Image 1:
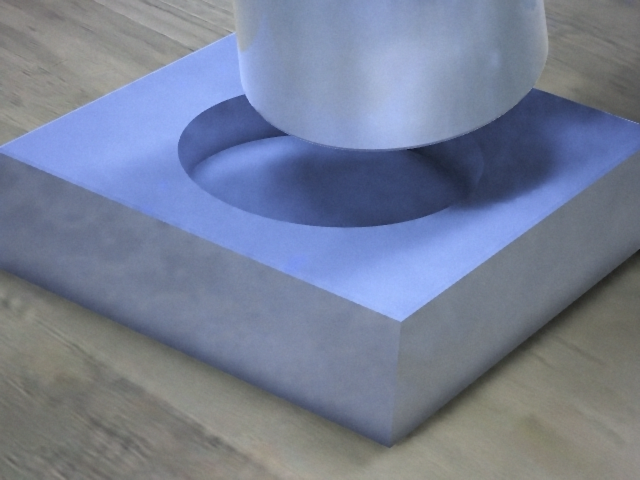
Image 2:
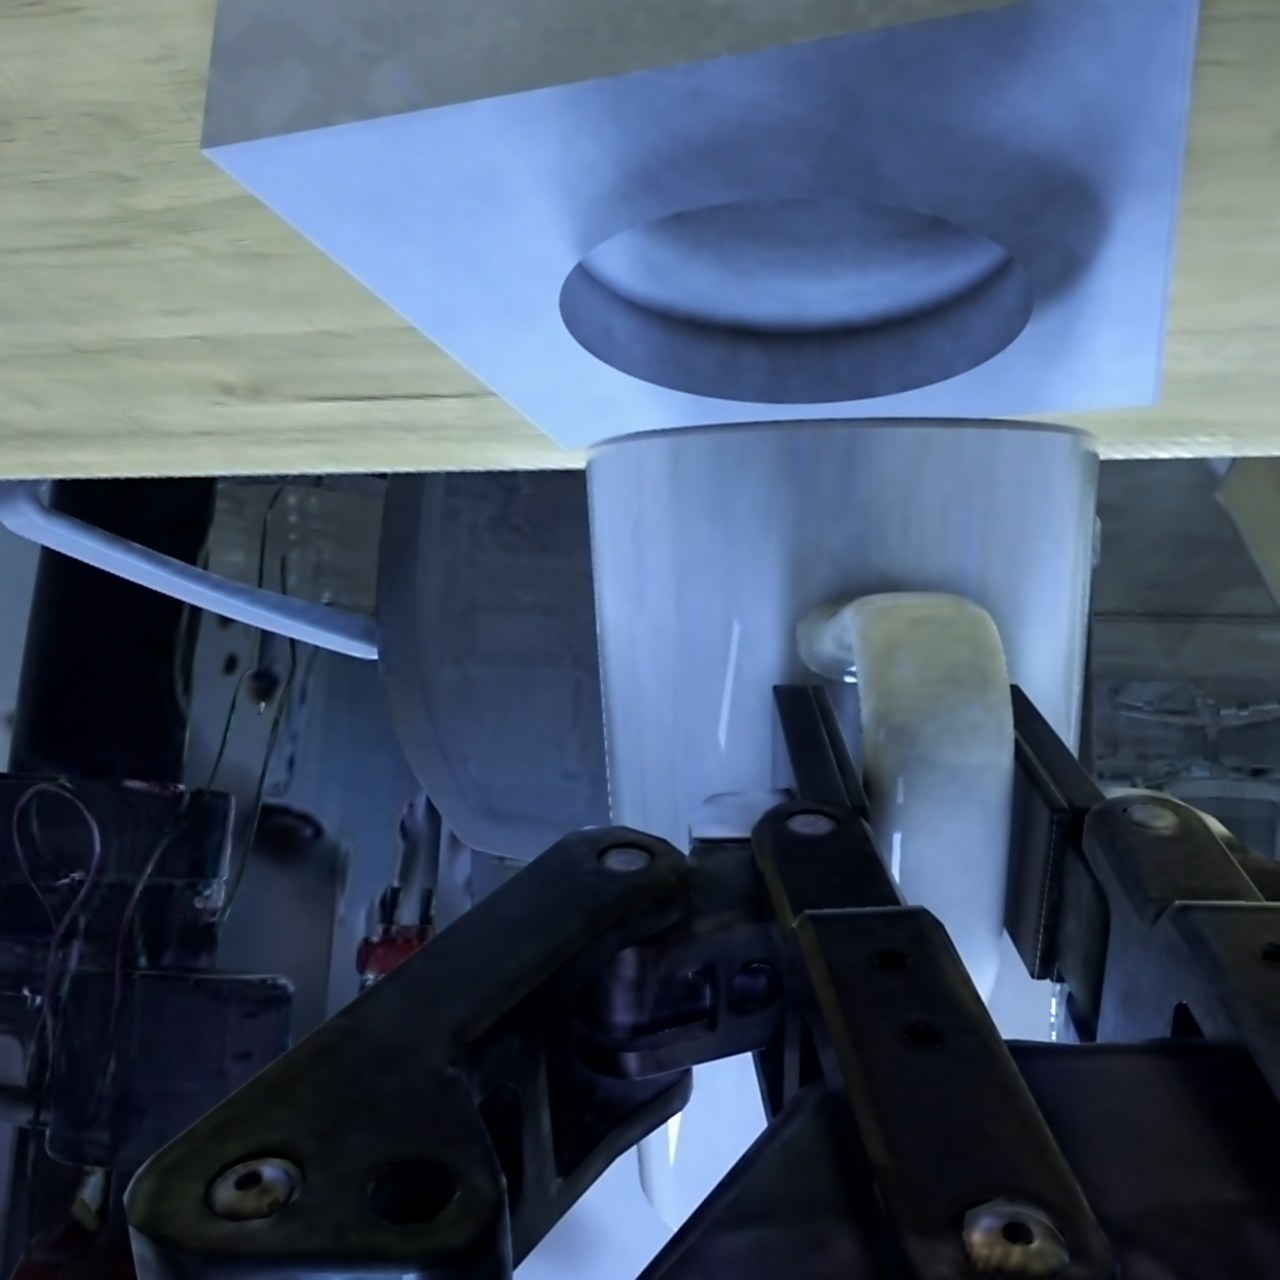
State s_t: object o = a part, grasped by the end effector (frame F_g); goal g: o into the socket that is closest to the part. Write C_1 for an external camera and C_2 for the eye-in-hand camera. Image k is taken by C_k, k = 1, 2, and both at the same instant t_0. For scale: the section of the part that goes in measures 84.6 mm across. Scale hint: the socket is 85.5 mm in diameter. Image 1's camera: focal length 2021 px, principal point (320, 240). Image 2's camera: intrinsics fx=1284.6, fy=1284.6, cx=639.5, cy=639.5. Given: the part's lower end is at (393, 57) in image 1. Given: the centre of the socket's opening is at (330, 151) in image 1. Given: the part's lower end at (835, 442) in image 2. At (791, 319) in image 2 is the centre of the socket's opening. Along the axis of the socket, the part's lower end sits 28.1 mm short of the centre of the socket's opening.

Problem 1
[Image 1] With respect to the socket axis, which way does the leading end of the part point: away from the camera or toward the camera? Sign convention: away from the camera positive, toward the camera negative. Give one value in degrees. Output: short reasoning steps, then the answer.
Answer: If it were straight, the part would be seen about 66° from end-on
It's seen about 55° from end-on
Its rear end leans 66 - 55 = 11° toward the camera, so its leading end points away from the camera
So: 11
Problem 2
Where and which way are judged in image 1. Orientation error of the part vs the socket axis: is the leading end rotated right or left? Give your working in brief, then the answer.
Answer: Leading end at (393, 57)
10 mm back along its center line: (390, 27)
If it were straight, that would be at (396, 24)
The difference has a component of 6.0 px left
At about 3.71 px/mm, that's 6.0 / 3.71 = 1.6 mm
Its rear end leans asin(1.6 / 10) = 9° that way, so its leading end points right
So: right
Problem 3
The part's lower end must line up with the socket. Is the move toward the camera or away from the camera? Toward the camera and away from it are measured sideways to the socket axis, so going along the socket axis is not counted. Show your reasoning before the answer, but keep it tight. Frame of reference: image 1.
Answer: Image 1: leading end at (393, 57), socket at (330, 151)
Image 2: leading end at (835, 442), socket at (791, 319)
Let g be the gap along the axis, d the offset away from image 1's camera, and s the offset to the right in image 1
s ≈ 15.4 mm
In image 1 it looks 26.6 mm out along the axis: 0.89 g + 0.46 d - 0.01 s = 26.6
In image 2 it looks 19.9 mm out along the axis: 0.91 g - 0.28 d - 0.3 s = 19.9
Solving: g = 28.1 mm, d = 3.8 mm
So: toward
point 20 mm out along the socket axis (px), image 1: (335, 86)
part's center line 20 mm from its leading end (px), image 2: (835, 561)
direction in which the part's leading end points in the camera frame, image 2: [-0.01, -1.00, -0.07]
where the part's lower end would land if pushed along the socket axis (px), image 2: (838, 285)
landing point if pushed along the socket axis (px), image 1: (386, 149)
